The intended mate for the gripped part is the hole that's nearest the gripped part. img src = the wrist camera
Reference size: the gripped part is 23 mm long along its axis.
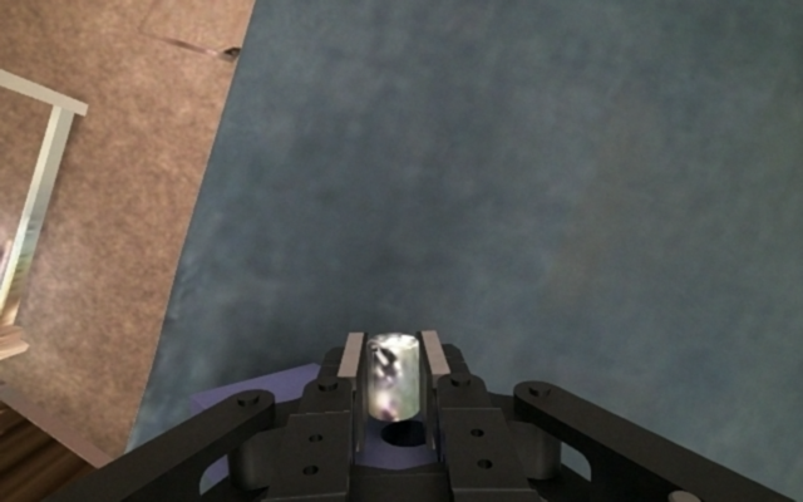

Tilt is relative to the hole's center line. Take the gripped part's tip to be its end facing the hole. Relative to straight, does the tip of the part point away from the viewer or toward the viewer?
away
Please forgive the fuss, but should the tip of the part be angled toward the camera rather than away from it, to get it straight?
Yes
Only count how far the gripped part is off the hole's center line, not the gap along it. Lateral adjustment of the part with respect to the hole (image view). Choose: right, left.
Right
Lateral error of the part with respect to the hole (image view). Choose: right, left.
Left
